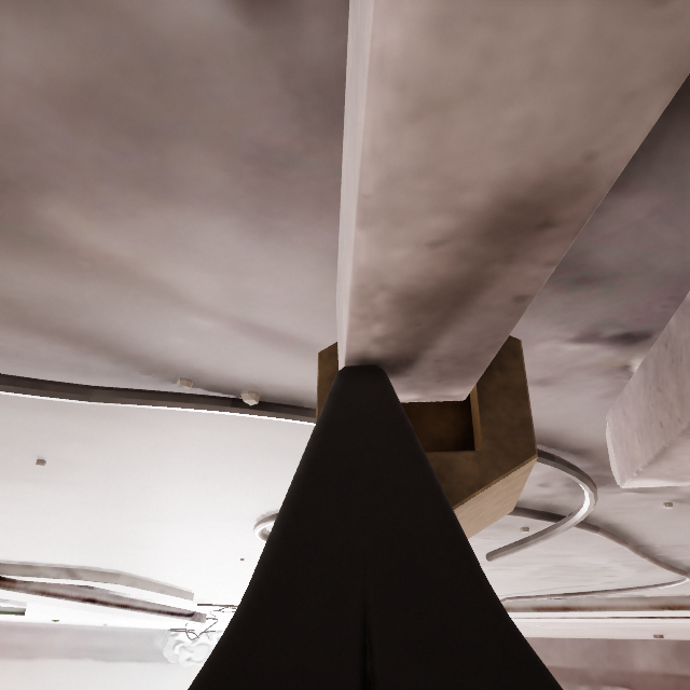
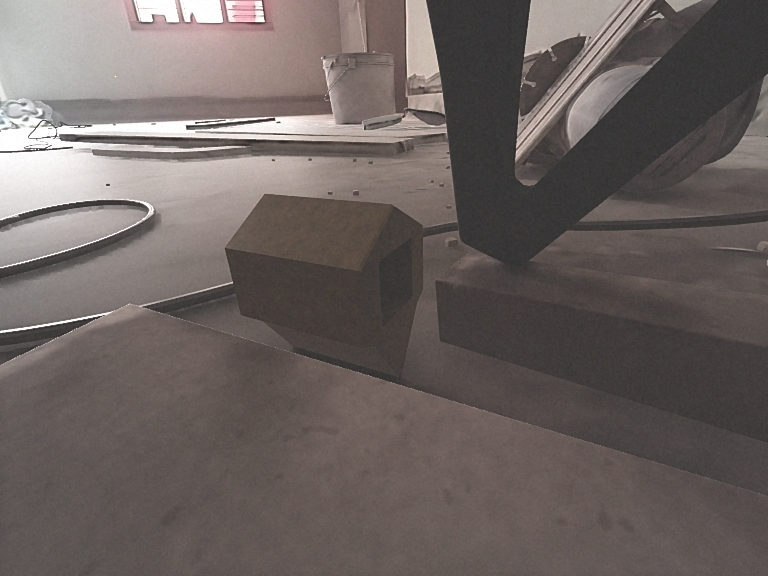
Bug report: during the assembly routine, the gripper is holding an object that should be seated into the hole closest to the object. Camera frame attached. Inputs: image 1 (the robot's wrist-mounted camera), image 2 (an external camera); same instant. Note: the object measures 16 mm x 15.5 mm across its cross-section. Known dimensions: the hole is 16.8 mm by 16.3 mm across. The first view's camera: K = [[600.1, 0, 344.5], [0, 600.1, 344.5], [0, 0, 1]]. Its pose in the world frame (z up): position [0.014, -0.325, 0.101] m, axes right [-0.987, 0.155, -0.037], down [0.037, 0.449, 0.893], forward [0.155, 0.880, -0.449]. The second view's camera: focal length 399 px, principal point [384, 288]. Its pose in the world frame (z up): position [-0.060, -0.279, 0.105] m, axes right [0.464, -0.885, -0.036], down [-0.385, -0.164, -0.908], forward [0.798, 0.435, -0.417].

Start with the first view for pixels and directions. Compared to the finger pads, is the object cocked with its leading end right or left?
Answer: left
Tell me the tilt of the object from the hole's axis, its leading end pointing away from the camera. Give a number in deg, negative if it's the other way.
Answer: 4
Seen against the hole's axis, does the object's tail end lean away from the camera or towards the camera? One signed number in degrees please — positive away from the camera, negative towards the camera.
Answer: -4
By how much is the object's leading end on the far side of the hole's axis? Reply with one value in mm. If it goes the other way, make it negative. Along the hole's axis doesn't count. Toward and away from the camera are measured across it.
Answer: 2.4
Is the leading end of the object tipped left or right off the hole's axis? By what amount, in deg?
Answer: 10° left
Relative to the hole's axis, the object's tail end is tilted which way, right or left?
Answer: right
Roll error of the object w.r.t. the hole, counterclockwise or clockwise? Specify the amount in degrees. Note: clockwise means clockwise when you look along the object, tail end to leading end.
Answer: 2° counterclockwise
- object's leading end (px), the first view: [398, 347]
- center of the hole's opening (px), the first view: [420, 399]
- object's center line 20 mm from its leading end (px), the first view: [421, 269]
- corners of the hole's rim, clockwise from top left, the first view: [363, 354], [472, 347], [482, 450], [364, 454]
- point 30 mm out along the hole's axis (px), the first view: [408, 294]
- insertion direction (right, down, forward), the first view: [0.15, 0.45, 0.88]
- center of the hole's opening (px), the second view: [397, 281]
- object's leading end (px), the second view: [453, 295]
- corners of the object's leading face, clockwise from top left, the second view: [432, 278], [469, 251], [471, 309], [437, 341]
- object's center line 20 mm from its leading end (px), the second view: [543, 315]
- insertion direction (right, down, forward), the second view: [-0.88, -0.17, 0.44]
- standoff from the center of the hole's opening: 13.2 mm
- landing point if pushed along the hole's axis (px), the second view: [401, 285]
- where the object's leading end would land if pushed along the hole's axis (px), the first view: [404, 386]
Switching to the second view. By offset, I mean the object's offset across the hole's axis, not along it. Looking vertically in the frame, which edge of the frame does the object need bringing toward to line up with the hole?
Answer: The top edge
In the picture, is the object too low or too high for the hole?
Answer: It's too low in the picture.
